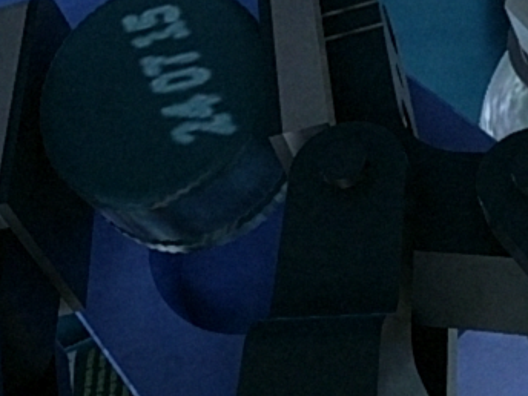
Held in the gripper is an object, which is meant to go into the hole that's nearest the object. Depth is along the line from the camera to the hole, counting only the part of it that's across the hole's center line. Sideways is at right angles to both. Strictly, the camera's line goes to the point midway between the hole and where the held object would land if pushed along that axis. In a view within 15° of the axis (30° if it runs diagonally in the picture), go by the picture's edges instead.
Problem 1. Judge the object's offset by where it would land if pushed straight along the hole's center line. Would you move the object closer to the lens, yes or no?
Yes
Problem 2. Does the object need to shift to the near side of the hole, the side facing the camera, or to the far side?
near
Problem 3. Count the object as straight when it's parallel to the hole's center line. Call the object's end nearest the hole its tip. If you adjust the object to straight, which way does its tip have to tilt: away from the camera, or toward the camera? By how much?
Toward the camera, 15 degrees
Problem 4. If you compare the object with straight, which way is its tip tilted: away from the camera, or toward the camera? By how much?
Away from the camera, 15 degrees
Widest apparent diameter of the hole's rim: 256 px
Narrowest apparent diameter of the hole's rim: 199 px
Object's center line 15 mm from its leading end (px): (158, 93)
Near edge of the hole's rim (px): (331, 299)
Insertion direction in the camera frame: [0.43, 0.62, 0.66]
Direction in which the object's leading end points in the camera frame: [0.30, 0.47, 0.83]
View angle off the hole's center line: 38°
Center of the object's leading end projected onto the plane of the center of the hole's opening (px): (237, 185)
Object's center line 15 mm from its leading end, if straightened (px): (144, 73)
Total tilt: 15°
